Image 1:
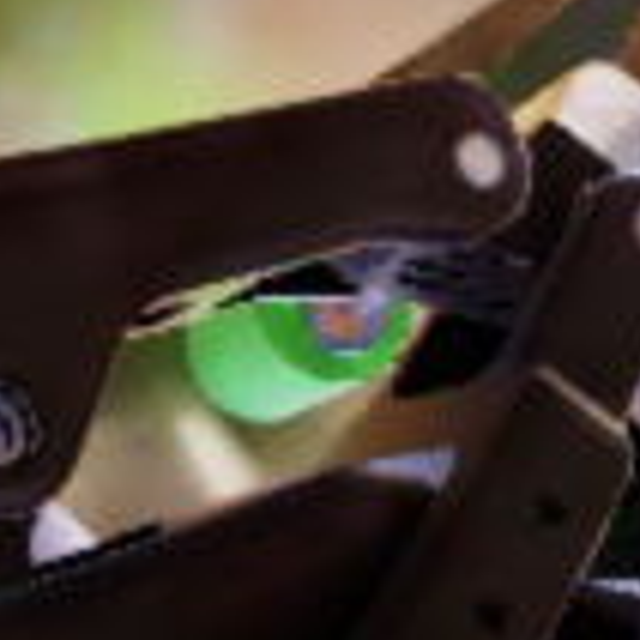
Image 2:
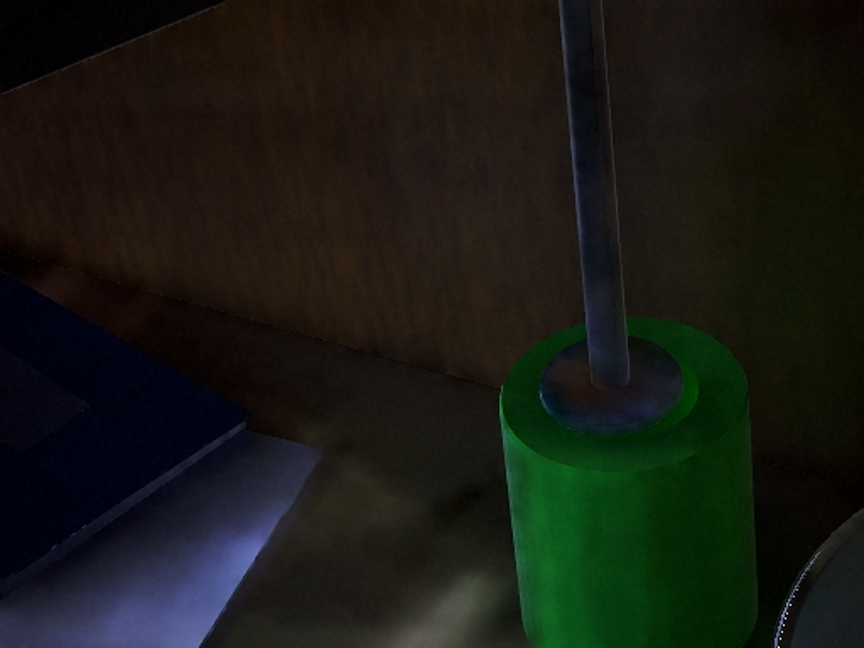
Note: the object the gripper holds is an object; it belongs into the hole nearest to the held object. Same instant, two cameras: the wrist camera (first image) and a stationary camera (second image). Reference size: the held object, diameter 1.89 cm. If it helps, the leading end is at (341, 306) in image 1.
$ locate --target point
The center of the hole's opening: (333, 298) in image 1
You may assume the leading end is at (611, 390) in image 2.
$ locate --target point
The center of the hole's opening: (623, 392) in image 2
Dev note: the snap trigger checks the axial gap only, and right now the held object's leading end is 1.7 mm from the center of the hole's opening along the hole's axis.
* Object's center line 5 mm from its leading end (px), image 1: (353, 299)
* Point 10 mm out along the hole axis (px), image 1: (356, 283)
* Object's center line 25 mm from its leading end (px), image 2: (599, 241)
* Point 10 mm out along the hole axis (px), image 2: (618, 333)
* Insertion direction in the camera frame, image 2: [0.10, 0.79, 0.61]
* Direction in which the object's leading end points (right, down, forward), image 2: [0.10, 0.77, 0.63]
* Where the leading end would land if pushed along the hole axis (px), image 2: (612, 399)
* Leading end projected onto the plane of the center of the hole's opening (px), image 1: (337, 308)
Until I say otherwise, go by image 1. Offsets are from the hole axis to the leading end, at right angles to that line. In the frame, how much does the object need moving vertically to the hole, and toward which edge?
1.9 mm, toward the top edge
